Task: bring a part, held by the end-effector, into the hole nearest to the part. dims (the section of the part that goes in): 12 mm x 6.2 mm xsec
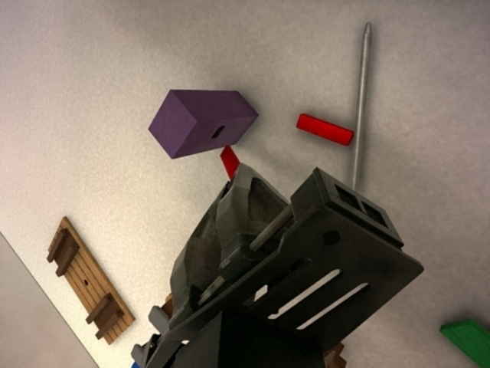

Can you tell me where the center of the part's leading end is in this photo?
(224, 150)
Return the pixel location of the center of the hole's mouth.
(218, 132)
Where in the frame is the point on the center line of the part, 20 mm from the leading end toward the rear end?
(234, 168)
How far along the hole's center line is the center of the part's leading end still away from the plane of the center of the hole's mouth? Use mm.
12.2 mm
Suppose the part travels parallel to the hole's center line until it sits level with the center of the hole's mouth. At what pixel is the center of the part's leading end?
(214, 138)
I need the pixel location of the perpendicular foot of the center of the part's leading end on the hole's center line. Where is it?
(228, 144)
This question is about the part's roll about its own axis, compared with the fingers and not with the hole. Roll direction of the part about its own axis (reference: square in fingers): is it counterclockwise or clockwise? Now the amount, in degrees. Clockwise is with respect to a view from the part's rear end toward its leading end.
Hard to tell from this view: probably between 20.0° clockwise and 10.0° counterclockwise. A closer look or another angle would help.
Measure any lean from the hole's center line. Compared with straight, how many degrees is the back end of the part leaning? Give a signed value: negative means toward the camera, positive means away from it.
-24.8°
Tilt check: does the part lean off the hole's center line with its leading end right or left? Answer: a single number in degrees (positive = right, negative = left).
8.7
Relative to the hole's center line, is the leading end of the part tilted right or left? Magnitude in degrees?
right, 8.7°
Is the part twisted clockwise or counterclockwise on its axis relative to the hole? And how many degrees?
Can't tell exactly from this view: somewhere between 6.0° clockwise and 24.0° counterclockwise. A closer look or another angle would help.
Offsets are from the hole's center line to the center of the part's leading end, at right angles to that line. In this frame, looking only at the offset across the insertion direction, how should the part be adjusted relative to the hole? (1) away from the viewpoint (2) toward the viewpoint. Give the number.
2
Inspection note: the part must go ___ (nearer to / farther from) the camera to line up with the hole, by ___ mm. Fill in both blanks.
Nearer to, 5.2 mm
